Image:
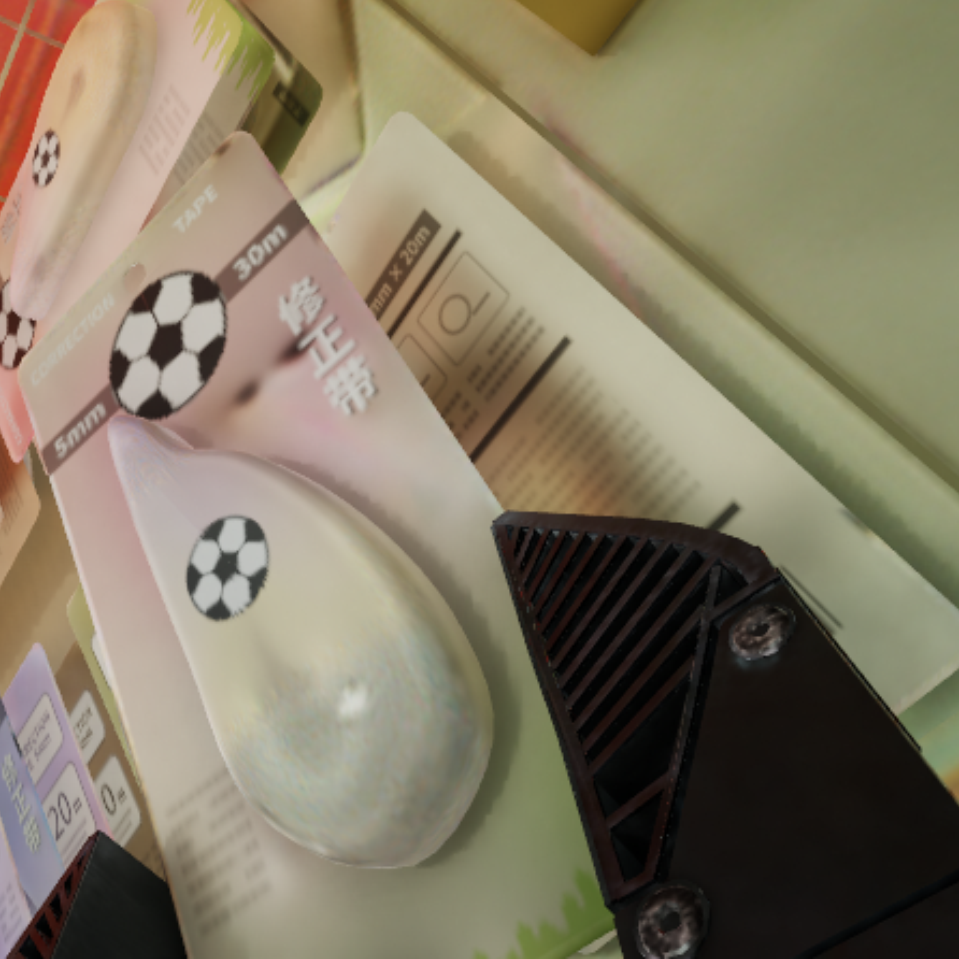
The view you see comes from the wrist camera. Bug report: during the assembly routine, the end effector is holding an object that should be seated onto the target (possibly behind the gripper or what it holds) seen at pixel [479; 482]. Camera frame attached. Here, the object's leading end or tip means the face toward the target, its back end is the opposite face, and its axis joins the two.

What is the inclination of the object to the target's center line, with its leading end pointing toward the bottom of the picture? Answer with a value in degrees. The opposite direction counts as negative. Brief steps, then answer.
Leading end at (256, 532)
10 mm back along its center line: (219, 519)
If it were straight, that would be at (210, 533)
The difference has a component of 13.9 px toward the top of the picture
At about 5.88 px/mm, that's 13.9 / 5.88 = 2.4 mm
Its back end leans asin(2.4 / 10) = 14° that way, so its leading end points toward the bottom of the picture
So: +14

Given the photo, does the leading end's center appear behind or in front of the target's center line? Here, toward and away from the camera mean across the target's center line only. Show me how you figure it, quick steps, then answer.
Leading end at (256, 532), target at (479, 482)
Gap along the axis ≈ 49.8 mm
Pushed straight on, it lands at (433, 531)
Its miss has a component of 45.6 px away from the viewer
Scale that way ≈ 3.68 px/mm
Offset = 45.6 / 3.68 = 12.4 mm
So: Behind

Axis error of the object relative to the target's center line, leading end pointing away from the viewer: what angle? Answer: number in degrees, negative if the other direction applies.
+11
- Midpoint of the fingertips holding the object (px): (344, 692)
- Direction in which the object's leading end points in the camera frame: [0.52, 0.30, 0.80]
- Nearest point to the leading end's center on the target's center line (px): (304, 472)
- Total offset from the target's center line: 16.4 mm
